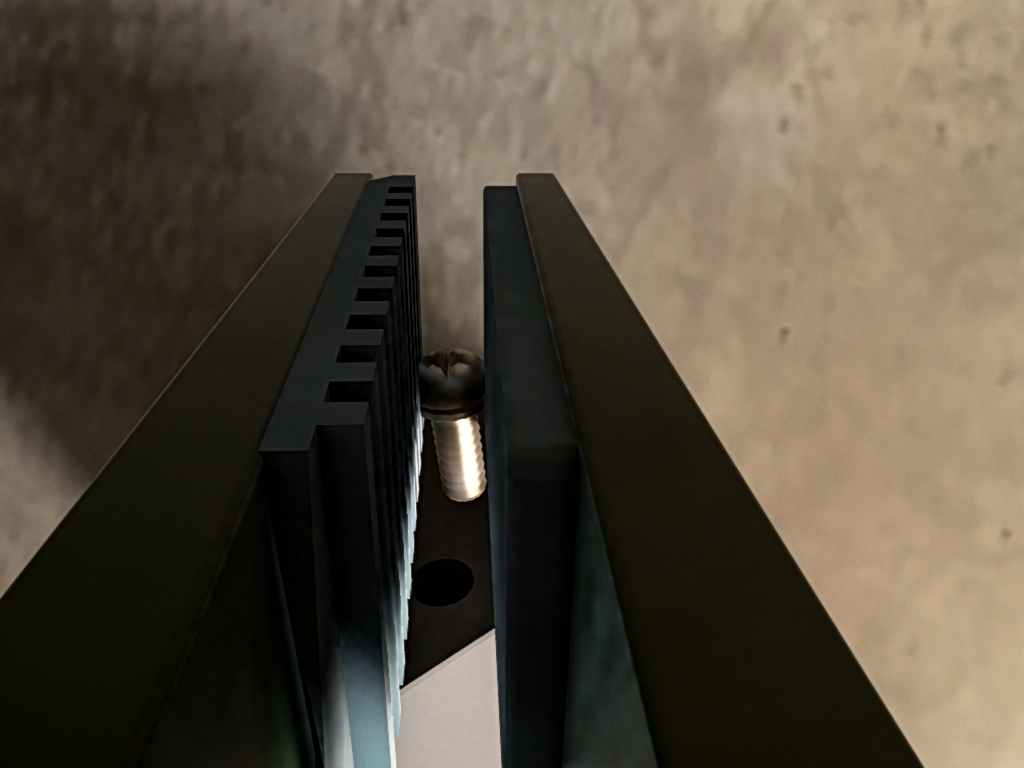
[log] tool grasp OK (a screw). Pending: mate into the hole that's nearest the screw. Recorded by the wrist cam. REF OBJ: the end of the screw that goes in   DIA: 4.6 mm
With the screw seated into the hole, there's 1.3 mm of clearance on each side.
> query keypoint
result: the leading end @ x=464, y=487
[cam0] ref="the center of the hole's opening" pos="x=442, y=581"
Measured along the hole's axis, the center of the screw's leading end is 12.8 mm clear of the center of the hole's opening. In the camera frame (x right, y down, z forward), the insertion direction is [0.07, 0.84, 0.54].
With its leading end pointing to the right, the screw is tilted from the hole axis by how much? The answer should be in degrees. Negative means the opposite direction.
1
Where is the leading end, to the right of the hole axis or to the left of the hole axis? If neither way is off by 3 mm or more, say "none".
right
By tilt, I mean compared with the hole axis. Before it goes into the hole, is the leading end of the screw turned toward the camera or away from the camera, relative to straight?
away
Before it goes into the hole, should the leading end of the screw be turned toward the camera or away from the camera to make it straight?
toward
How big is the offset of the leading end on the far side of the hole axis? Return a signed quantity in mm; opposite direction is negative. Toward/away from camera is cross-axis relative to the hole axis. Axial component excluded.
0
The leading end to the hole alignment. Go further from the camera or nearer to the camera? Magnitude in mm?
0 mm
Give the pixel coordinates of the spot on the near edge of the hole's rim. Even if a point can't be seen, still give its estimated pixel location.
x=445, y=606
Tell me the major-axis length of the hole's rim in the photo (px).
65 px
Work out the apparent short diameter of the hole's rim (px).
46 px
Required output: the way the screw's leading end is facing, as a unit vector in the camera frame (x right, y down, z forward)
[0.08, 0.80, 0.60]
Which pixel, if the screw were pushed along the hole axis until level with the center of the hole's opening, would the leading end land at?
x=476, y=574
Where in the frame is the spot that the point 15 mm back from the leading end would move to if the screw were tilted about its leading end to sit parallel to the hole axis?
x=448, y=365
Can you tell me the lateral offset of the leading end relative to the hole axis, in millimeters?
4 mm
